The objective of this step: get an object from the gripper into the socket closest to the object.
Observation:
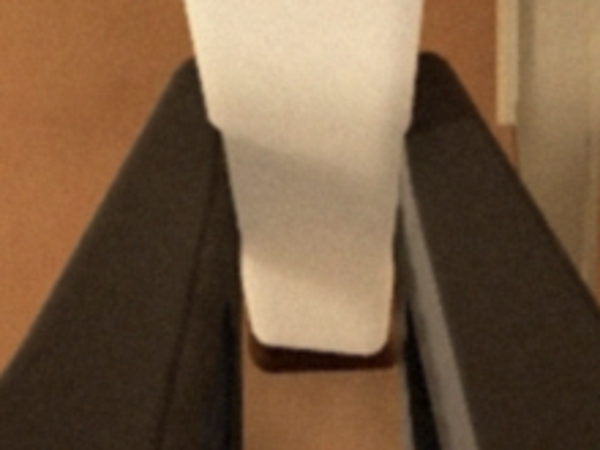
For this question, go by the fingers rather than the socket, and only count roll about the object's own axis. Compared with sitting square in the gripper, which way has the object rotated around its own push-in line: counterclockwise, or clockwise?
It has rotated clockwise, by 7 degrees.
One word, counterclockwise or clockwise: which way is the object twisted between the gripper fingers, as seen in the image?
clockwise
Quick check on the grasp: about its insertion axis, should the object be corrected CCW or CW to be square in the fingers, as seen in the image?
CCW
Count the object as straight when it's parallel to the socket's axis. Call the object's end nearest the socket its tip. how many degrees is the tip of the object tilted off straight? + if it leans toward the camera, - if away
-8°
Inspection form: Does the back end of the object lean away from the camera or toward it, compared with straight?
The back end leans 8° toward the camera.
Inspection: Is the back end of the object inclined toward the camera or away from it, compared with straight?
The back end is inclined 8° toward the camera.
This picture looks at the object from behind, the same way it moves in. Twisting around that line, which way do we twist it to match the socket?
Counterclockwise.
